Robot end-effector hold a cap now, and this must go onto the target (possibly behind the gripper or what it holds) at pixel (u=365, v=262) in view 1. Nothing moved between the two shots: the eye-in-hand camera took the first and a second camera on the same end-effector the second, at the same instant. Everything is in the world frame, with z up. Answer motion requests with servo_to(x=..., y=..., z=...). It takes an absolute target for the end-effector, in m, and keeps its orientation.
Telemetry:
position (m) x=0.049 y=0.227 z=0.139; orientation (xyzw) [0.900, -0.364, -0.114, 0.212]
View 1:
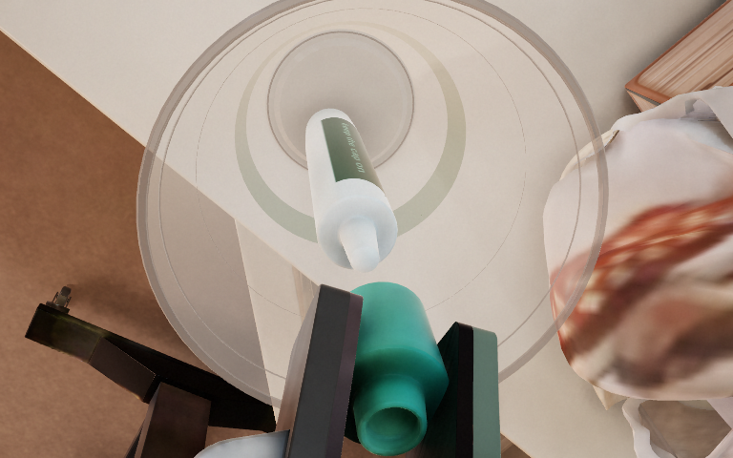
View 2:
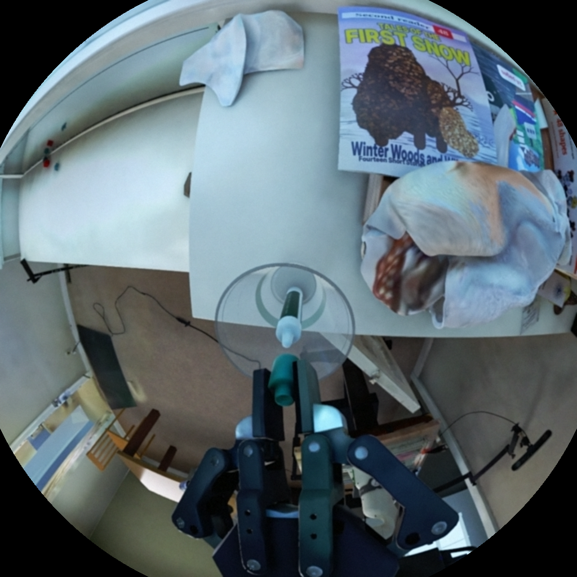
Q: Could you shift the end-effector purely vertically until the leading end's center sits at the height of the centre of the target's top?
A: servo_to(x=0.049, y=0.227, z=0.121)
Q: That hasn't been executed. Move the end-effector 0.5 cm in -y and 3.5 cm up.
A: servo_to(x=0.049, y=0.222, z=0.174)
